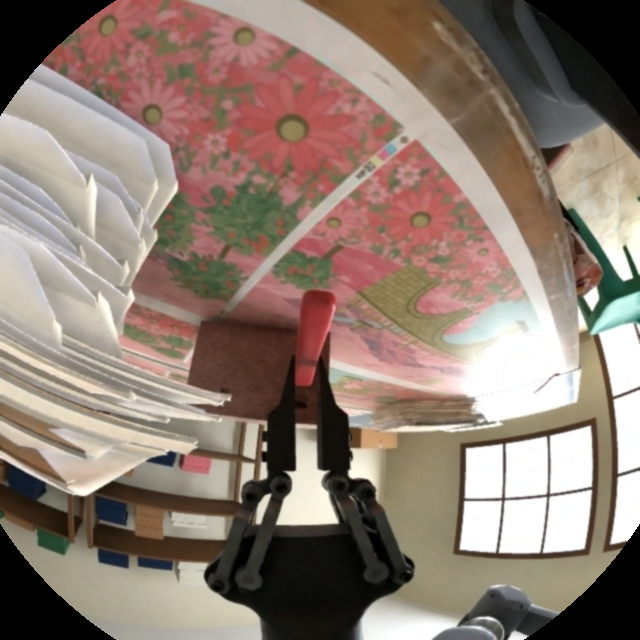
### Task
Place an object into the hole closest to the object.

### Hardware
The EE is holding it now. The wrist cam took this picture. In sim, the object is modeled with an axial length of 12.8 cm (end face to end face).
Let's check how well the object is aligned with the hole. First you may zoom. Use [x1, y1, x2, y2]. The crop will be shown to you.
[250, 340, 350, 440]
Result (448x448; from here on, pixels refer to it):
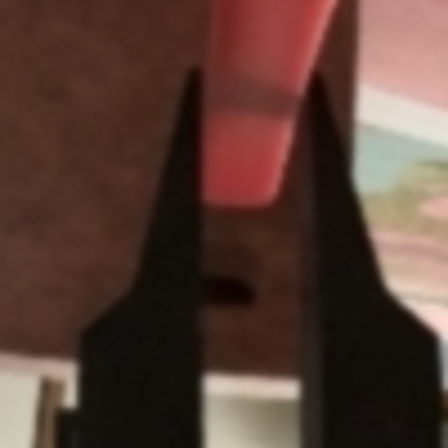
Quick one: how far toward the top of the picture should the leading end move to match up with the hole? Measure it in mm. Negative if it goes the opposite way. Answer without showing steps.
-12
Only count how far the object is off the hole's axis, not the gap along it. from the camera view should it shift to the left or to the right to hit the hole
to the left
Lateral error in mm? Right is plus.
3 mm
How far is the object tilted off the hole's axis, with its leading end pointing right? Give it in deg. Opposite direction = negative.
-1
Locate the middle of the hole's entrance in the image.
(211, 273)
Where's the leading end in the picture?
(229, 196)
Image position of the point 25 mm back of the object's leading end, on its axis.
(237, 161)
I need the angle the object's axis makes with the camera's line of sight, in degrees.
12
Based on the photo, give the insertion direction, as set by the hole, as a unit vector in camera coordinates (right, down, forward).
[-0.10, 0.45, 0.89]
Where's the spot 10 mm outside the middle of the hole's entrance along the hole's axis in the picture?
(212, 263)
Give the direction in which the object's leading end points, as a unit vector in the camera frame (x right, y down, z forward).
[-0.11, 0.44, 0.89]
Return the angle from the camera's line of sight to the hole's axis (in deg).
9
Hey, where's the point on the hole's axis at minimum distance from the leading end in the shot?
(212, 263)
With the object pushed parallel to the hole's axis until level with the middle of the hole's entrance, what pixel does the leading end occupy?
(227, 209)
